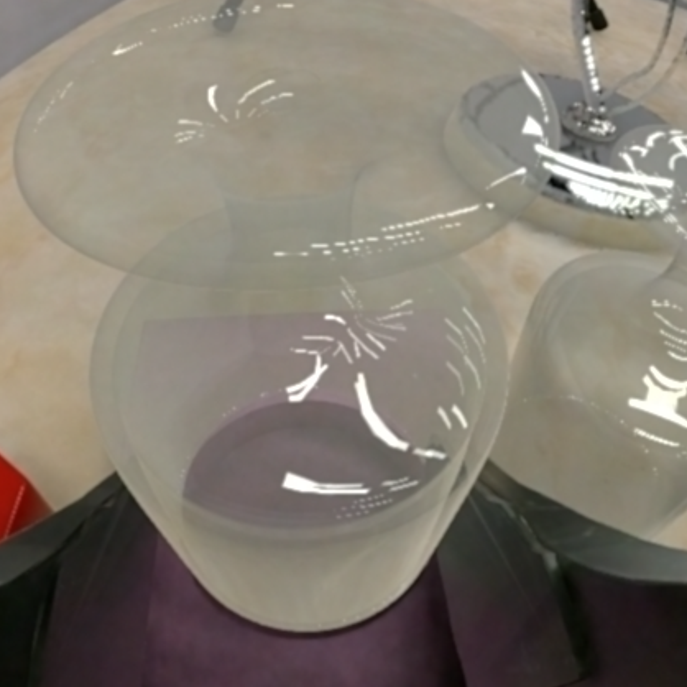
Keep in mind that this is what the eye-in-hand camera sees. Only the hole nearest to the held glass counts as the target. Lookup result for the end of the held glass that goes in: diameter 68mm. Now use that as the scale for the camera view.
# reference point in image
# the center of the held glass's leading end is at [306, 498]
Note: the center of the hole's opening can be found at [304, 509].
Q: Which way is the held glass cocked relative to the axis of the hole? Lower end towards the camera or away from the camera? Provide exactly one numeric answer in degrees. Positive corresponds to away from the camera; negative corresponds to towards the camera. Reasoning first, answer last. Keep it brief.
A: If it were straight, the held glass would be seen about 25° from end-on
It's seen about 21° from end-on
Its back end leans 25 - 21 = 4° towards the camera, so its lower end points away from the camera
Answer: 4
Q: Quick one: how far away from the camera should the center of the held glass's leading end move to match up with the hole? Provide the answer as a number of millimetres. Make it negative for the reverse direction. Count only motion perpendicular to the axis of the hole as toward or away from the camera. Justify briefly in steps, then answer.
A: Lower end at [306, 498], hole at [304, 509]
Gap along the axis ≈ 4.9 mm
Pushed straight in, it lands at [307, 506]
Its miss has a component of 2.4 px away from the camera
Scale that way ≈ 3.47 px/mm
Offset = 2.4 / 3.47 = 0.7 mm
Answer: -0.7
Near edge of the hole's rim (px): [314, 639]
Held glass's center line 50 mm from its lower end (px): [300, 397]
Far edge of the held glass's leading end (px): [298, 386]
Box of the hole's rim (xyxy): [174, 400, 436, 639]
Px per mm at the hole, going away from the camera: 3.5
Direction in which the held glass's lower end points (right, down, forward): [0.01, 0.53, 0.85]
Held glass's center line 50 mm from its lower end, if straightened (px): [299, 382]
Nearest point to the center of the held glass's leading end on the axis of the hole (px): [304, 501]
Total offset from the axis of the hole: 0.9 mm
